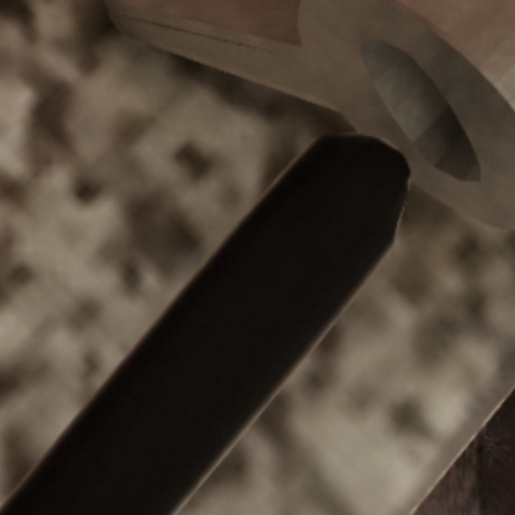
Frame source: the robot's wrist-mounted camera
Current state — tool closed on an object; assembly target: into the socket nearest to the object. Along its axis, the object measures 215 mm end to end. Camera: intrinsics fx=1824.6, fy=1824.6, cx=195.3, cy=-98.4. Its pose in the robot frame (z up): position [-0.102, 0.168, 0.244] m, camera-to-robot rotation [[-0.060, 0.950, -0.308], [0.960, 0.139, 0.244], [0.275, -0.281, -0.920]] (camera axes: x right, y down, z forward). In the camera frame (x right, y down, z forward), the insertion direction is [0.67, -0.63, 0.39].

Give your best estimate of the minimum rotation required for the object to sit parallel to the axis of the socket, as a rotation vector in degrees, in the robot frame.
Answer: [10, 11, 0]

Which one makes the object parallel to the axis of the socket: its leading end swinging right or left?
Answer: Right

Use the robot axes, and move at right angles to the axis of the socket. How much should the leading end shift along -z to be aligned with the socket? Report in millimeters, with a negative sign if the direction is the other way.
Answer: -6.7

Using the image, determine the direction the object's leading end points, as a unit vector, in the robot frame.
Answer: [-0.73, 0.63, -0.26]

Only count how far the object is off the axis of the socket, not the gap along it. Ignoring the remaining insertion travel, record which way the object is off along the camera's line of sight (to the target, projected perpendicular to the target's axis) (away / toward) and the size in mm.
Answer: Away, 6.9 mm

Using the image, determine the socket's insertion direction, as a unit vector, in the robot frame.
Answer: [-0.76, 0.65, 0.00]

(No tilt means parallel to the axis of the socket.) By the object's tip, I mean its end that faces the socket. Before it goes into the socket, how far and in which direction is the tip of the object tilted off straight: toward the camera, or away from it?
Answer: 15° away from the camera

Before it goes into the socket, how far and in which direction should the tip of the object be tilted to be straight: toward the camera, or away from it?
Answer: 15° toward the camera

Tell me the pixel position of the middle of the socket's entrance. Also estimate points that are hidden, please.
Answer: (420, 111)

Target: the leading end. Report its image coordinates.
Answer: (380, 161)

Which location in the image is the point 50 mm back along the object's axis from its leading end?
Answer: (112, 482)

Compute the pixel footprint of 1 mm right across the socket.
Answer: 9.1

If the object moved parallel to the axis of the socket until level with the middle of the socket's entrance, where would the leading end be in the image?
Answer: (407, 131)

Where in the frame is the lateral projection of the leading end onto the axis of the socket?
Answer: (392, 141)
